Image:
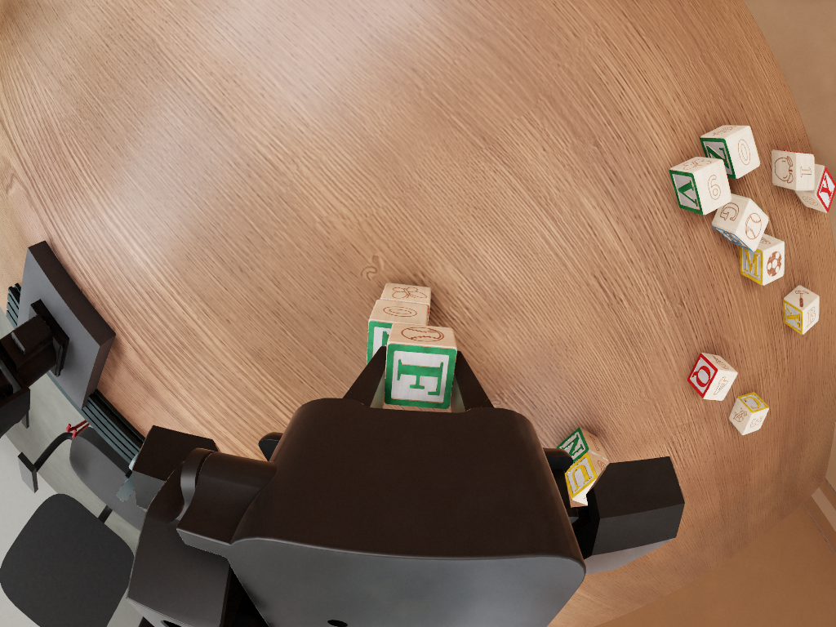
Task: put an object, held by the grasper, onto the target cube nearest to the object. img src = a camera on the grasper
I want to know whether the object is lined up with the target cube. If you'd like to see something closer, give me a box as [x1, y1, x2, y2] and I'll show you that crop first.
[290, 210, 500, 420]
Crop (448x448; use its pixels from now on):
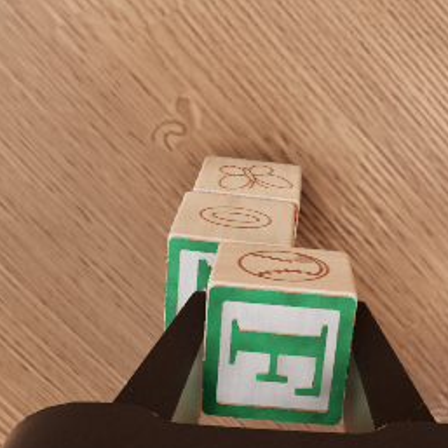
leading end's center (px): [278, 304]
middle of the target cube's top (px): [224, 297]
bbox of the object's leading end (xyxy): [213, 240, 347, 364]
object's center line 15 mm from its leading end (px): [277, 329]
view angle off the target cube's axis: 31°
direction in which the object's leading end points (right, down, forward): [0.02, -0.27, 0.96]
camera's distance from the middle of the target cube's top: 18.9 cm
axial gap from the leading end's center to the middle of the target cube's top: 5 mm
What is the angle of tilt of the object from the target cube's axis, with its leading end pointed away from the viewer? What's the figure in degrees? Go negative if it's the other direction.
9
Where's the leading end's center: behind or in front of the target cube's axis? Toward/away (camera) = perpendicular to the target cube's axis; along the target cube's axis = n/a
in front
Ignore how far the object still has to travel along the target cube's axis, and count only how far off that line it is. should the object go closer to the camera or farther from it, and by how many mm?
farther from the camera, 3 mm
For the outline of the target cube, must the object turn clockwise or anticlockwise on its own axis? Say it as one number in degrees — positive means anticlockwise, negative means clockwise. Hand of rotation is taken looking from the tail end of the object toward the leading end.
-2
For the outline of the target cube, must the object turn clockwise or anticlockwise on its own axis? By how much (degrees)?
2° clockwise
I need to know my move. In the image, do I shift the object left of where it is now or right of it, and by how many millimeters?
Left of it, 13 mm
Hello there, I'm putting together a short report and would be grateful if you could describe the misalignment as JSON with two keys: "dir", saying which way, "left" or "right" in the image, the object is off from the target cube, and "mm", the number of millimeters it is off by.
{"dir": "right", "mm": 13}
